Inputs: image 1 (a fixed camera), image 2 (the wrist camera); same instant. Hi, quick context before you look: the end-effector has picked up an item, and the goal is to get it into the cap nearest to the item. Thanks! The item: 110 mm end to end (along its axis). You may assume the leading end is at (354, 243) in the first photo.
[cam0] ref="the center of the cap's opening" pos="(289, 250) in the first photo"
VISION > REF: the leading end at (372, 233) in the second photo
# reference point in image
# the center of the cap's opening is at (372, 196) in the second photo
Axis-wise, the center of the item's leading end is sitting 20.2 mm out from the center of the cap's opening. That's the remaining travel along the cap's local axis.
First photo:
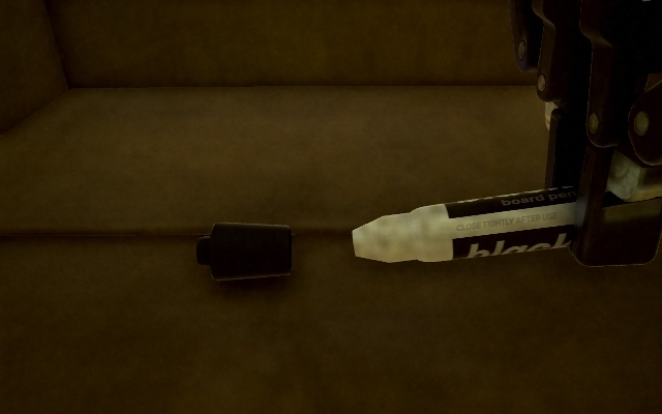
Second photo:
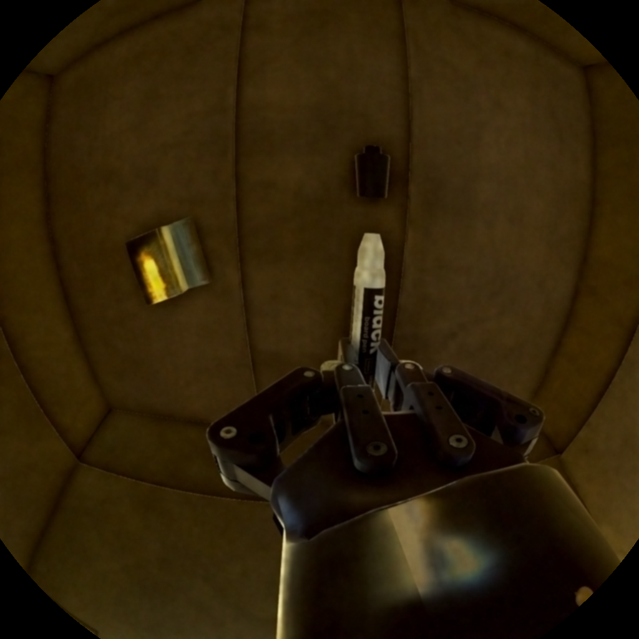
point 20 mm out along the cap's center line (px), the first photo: (353, 249)
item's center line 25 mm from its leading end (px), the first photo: (435, 233)
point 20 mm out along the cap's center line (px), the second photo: (370, 232)
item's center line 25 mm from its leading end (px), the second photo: (369, 279)
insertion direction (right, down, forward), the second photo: [-0.01, -0.90, -0.44]
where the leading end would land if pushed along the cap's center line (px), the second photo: (373, 196)
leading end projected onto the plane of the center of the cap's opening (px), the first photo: (288, 244)
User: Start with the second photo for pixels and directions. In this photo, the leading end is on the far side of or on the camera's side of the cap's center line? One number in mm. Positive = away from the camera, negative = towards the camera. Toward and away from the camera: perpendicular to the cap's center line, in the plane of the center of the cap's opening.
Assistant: -2
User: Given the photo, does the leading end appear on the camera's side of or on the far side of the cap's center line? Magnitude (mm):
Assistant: 2 mm to the camera's side
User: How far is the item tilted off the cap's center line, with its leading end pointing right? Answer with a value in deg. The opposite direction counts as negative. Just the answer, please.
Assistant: 0
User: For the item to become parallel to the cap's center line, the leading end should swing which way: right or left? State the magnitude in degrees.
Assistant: 0°
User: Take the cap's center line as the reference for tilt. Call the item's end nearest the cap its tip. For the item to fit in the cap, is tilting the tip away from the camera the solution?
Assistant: No
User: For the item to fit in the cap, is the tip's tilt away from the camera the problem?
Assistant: Yes
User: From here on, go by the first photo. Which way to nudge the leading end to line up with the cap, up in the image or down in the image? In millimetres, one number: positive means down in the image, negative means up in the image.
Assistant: 2
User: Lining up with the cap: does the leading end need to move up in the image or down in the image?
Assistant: down
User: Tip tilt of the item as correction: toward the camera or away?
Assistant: As correction, the tip should be tilted 7° toward the camera.
